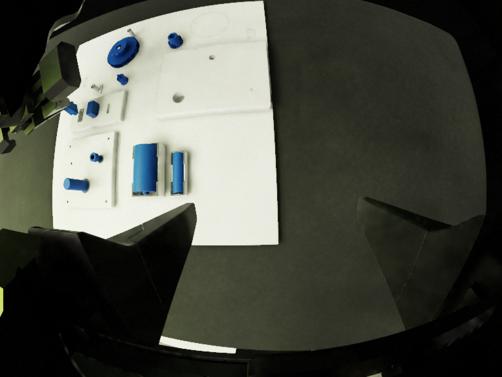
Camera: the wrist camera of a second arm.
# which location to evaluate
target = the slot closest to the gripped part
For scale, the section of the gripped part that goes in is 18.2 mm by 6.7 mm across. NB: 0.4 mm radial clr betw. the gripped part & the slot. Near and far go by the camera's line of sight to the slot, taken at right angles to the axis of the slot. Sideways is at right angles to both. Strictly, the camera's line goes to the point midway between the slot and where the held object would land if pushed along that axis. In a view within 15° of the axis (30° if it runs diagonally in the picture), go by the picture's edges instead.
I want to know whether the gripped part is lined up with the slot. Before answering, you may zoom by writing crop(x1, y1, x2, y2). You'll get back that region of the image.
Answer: crop(10, 50, 110, 150)
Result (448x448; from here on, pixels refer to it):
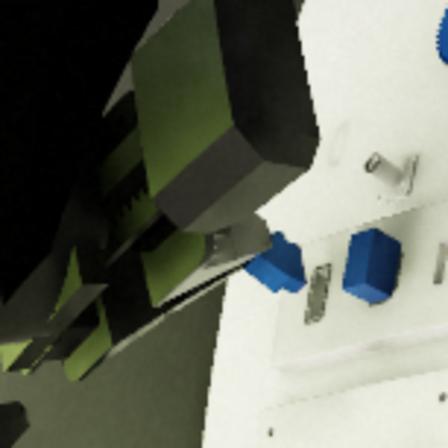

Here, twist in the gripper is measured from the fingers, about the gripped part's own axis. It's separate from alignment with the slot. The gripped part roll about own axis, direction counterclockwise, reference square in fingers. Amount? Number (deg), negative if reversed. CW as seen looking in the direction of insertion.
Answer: 7

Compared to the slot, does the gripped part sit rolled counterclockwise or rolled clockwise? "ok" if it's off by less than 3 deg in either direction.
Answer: Counterclockwise
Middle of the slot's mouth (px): (317, 293)
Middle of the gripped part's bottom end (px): (298, 269)
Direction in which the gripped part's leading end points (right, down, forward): [0.07, -0.02, 1.00]
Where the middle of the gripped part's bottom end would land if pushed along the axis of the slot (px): (322, 281)
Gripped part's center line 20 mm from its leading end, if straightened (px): (261, 251)
